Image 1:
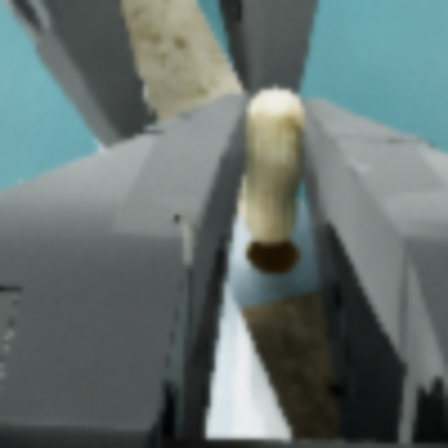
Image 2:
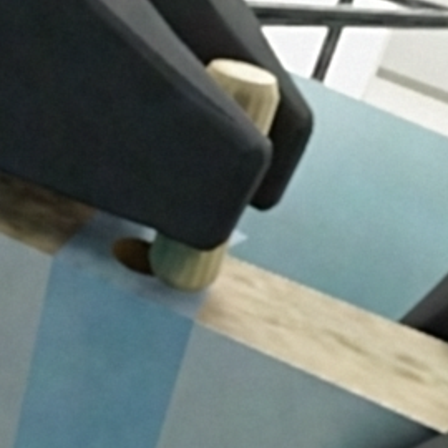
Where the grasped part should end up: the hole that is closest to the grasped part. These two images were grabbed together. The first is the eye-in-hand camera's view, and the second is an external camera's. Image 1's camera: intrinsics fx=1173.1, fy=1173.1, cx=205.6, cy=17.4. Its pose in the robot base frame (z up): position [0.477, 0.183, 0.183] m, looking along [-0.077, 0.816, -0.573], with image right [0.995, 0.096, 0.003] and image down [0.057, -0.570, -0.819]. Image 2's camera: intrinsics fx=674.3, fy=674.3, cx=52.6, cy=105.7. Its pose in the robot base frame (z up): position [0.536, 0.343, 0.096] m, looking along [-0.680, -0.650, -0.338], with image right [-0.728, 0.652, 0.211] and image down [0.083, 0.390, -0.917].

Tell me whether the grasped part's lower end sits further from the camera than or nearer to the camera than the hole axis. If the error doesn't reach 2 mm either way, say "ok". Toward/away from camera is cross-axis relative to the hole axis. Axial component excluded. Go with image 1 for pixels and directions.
further
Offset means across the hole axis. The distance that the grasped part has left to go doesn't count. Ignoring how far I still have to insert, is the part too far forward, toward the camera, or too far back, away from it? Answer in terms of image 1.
It's too far back.
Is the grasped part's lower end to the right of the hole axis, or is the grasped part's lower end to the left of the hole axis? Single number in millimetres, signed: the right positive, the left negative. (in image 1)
-0.6
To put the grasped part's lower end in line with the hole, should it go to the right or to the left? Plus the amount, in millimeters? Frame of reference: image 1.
right, 0.6 mm
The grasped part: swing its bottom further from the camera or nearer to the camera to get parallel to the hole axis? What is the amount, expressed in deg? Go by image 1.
nearer, 1 degree
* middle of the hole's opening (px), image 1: (272, 254)
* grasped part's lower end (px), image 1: (269, 228)
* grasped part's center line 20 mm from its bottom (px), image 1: (275, 129)
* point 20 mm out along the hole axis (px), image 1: (277, 152)
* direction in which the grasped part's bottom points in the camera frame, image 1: [-0.01, 0.81, 0.59]
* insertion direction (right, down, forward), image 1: [0.00, 0.82, 0.57]
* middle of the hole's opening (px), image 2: (144, 256)
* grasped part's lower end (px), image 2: (180, 275)
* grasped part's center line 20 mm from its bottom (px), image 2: (230, 114)
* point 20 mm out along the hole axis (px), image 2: (192, 101)
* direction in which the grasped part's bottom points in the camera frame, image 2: [-0.20, 0.92, 0.33]
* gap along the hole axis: 0.3 mm
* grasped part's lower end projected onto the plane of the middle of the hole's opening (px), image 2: (179, 278)
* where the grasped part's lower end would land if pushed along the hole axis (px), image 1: (269, 230)
